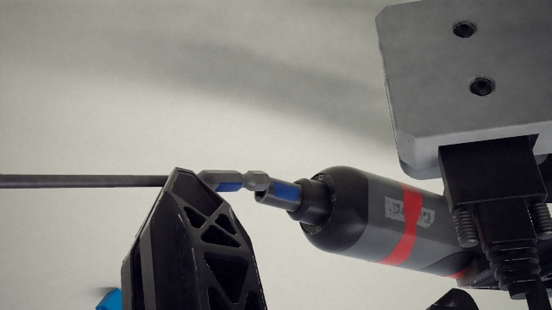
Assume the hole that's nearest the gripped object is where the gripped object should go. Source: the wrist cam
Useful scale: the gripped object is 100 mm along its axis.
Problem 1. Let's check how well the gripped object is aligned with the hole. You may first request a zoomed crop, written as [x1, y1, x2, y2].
[190, 120, 300, 230]
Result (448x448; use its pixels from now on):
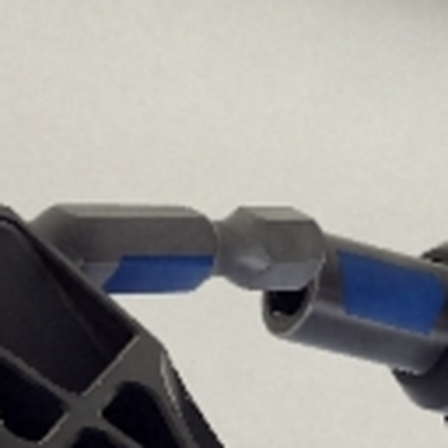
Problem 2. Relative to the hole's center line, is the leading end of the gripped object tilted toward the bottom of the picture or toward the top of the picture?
Up
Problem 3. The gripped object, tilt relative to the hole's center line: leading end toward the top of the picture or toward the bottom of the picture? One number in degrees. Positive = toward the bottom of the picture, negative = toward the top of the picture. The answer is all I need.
-12
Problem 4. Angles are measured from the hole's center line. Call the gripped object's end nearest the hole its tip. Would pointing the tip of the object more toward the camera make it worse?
No
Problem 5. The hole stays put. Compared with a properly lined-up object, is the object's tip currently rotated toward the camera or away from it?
The tip is rotated 15° away from the camera.
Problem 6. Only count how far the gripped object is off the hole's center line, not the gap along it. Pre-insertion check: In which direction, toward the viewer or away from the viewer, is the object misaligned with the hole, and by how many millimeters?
Toward the viewer, 8.1 mm
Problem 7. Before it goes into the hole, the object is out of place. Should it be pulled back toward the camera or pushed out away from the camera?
Pushed out
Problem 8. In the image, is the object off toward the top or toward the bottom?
Top
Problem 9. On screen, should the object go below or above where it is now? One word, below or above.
below
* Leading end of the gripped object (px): (304, 248)
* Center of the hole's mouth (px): (288, 281)
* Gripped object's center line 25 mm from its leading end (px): (63, 248)
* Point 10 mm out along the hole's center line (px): (190, 255)
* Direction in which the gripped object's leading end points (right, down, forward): [0.73, 0.03, 0.68]
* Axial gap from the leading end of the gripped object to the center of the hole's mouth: 3.7 mm
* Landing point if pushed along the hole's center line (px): (341, 258)
